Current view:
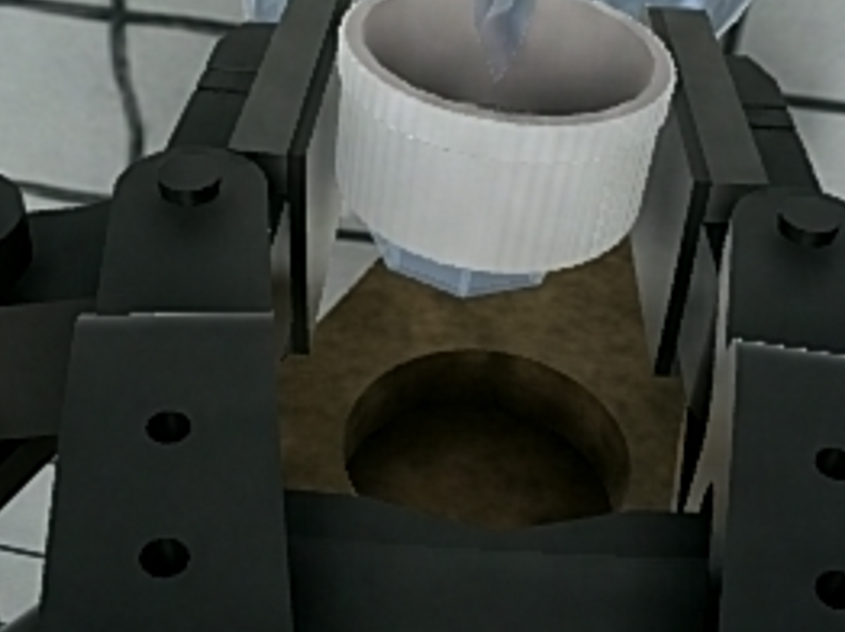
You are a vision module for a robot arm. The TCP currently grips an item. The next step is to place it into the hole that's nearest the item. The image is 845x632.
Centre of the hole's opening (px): (488, 450)
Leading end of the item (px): (486, 187)
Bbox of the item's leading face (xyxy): [334, 111, 635, 279]
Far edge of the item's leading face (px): (502, 115)
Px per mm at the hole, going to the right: 9.1
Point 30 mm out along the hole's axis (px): (531, 242)
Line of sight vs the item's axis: 57.6°
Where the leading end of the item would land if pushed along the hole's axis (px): (453, 381)
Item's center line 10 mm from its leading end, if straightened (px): (500, 104)

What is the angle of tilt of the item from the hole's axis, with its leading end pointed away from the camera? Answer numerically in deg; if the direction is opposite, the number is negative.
-3.7

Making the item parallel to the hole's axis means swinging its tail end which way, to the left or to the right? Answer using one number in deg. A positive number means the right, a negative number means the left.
+0.6

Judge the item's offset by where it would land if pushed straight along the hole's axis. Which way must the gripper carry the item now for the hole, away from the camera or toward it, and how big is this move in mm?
Toward the camera, 10 mm.

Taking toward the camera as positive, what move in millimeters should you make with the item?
10 mm
